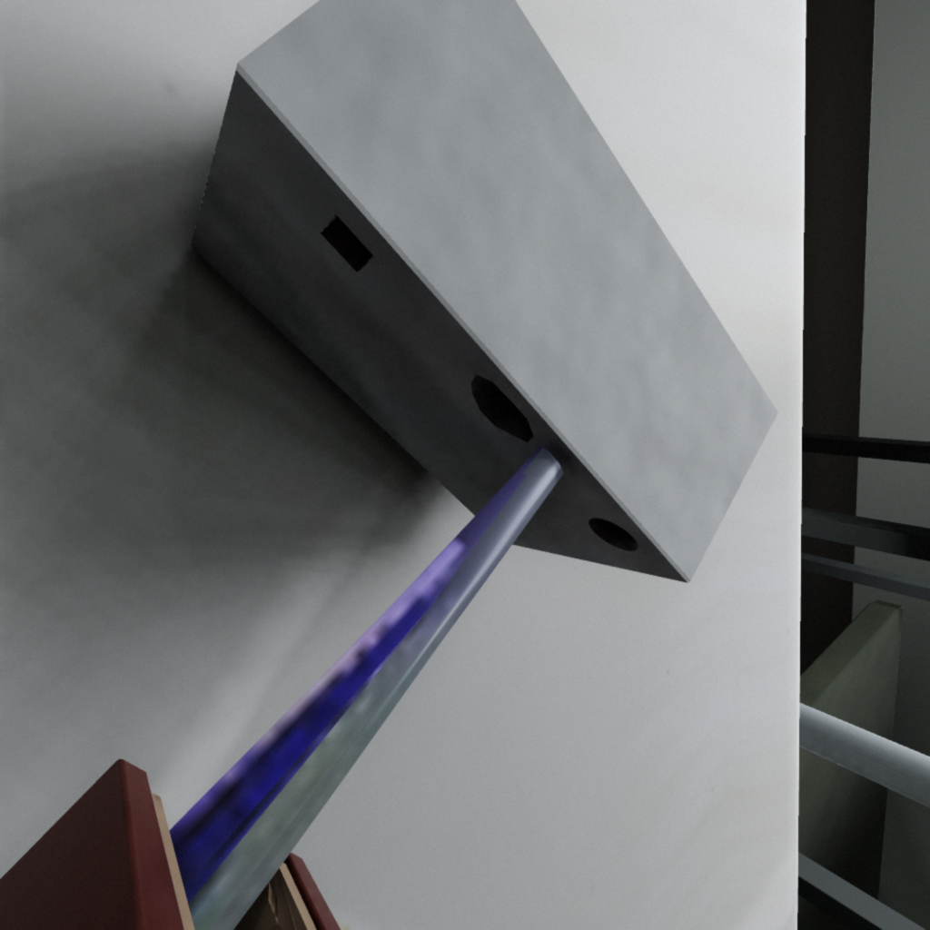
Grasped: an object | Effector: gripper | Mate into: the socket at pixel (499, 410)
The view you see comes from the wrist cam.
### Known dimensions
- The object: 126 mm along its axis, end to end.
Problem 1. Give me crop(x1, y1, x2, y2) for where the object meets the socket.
crop(390, 310, 710, 630)
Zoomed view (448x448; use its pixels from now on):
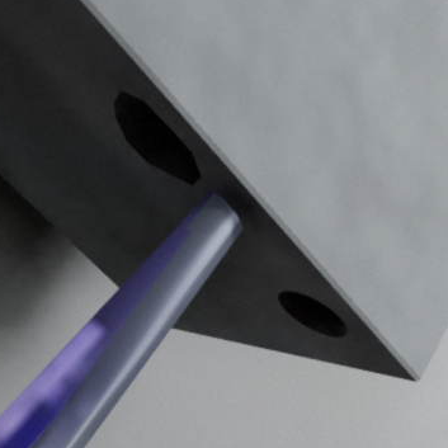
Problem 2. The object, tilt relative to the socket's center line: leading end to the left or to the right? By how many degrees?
6° right
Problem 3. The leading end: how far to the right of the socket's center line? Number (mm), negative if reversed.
10.1
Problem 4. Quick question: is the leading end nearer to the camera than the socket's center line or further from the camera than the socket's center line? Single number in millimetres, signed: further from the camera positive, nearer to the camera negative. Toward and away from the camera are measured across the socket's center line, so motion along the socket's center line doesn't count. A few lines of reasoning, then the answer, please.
Leading end at (226, 211), socket at (152, 141)
Gap along the axis ≈ 1.2 mm
Pushed straight in, it lands at (232, 202)
Its miss has a component of 4.4 px further from the camera
Scale that way ≈ 4.32 px/mm
Offset = 4.4 / 4.32 = 1.0 mm
Answer: 1.0
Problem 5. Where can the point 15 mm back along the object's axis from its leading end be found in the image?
(131, 322)
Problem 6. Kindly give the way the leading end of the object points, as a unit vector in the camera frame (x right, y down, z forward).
[0.64, -0.70, 0.31]
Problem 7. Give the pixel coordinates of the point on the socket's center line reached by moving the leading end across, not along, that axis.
(146, 149)
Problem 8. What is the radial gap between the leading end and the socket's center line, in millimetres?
10.1
